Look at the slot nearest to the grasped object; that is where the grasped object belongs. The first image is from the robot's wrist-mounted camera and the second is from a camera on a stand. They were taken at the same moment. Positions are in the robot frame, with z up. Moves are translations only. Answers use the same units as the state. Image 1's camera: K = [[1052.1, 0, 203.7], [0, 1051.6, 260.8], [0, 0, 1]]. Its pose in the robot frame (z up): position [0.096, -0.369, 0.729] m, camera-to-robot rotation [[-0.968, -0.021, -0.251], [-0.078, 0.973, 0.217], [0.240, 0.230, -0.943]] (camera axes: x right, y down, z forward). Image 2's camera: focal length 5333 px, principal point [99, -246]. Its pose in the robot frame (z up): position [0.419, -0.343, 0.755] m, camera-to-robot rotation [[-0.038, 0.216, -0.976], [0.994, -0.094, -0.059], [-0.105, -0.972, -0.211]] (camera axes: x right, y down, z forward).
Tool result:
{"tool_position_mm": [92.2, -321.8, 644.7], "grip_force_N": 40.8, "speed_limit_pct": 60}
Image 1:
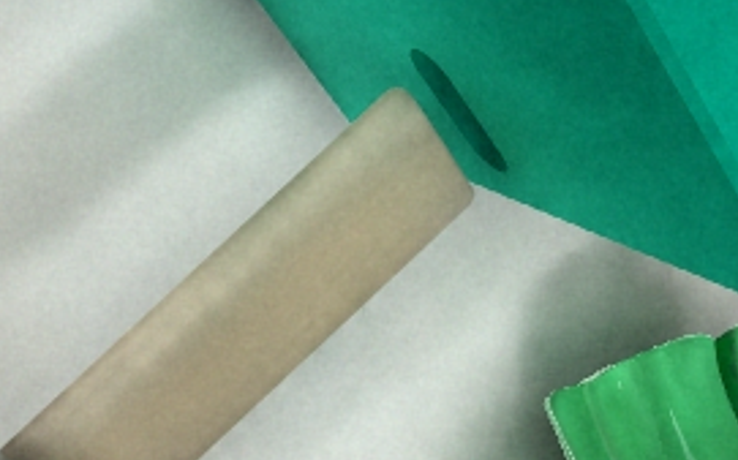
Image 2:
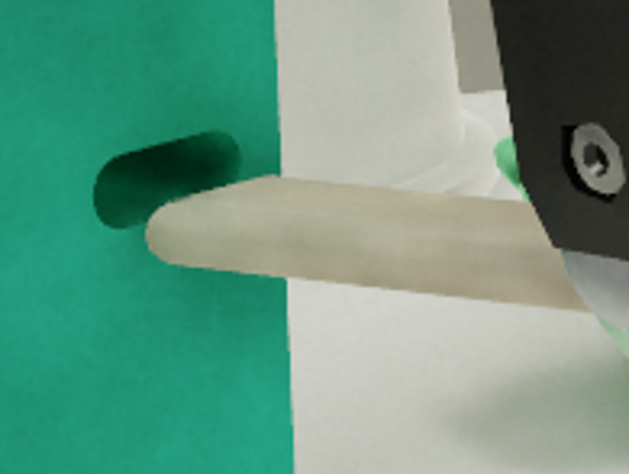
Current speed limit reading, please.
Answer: 60%
